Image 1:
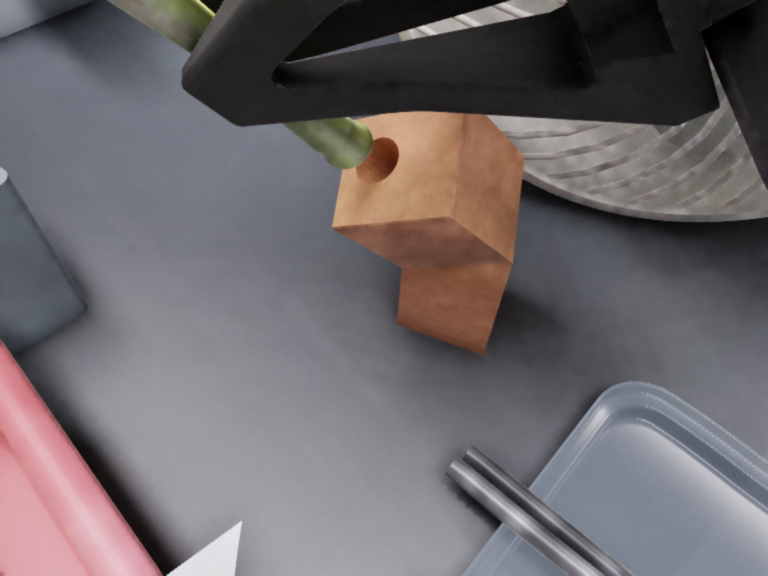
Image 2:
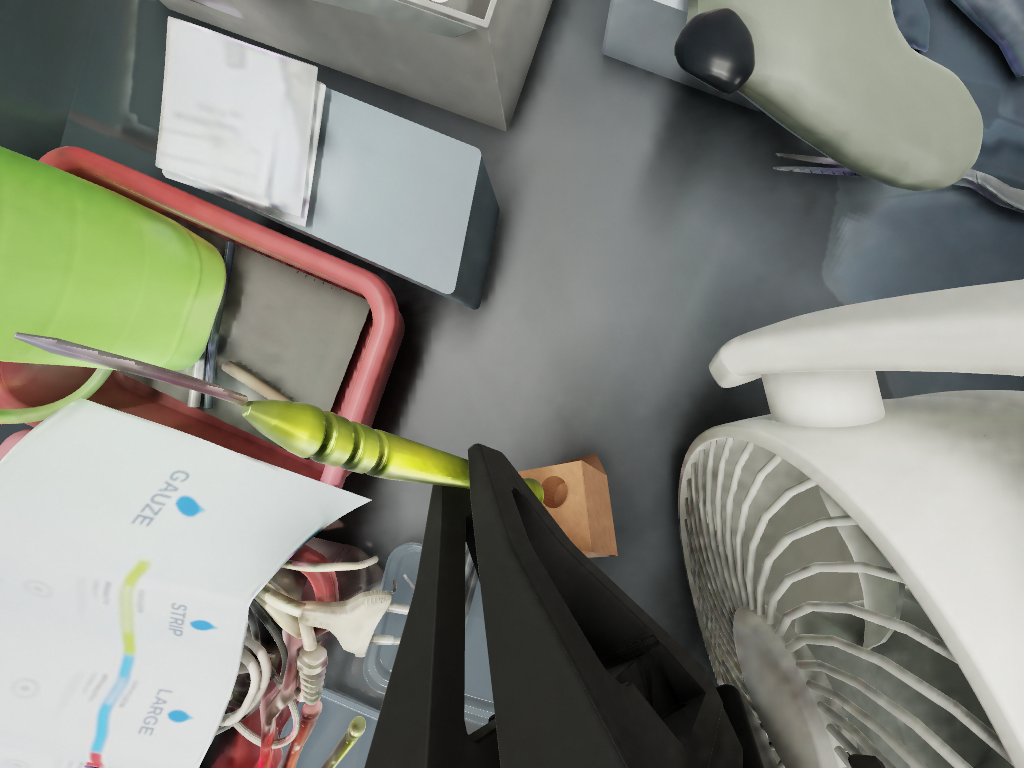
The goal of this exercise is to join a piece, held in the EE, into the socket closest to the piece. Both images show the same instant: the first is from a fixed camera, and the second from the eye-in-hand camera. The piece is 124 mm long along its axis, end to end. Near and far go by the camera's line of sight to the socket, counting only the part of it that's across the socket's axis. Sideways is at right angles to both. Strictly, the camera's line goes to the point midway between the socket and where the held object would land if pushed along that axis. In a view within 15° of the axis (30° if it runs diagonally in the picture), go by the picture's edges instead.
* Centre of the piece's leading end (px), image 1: x=354, y=149
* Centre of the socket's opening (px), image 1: x=377, y=161
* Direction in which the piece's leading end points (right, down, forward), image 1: [0.54, 0.28, 0.80]
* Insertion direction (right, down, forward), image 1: [0.57, 0.28, 0.77]
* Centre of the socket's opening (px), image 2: x=553, y=491
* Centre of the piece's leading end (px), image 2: x=532, y=495
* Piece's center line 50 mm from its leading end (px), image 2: x=440, y=471
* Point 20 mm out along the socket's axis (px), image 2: x=528, y=481
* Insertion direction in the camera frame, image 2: [0.51, 0.38, 0.77]
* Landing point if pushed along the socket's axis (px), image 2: x=546, y=500
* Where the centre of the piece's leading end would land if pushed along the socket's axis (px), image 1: x=385, y=172
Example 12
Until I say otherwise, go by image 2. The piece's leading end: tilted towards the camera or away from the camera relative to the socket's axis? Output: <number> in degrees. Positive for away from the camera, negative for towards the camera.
0
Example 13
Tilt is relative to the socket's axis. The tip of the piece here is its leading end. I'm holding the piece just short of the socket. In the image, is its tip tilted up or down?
Up
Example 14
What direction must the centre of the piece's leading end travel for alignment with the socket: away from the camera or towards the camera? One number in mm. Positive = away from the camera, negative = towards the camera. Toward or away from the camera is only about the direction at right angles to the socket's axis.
-2
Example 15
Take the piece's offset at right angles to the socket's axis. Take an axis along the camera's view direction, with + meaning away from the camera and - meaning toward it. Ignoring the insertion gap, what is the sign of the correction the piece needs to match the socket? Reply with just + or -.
-
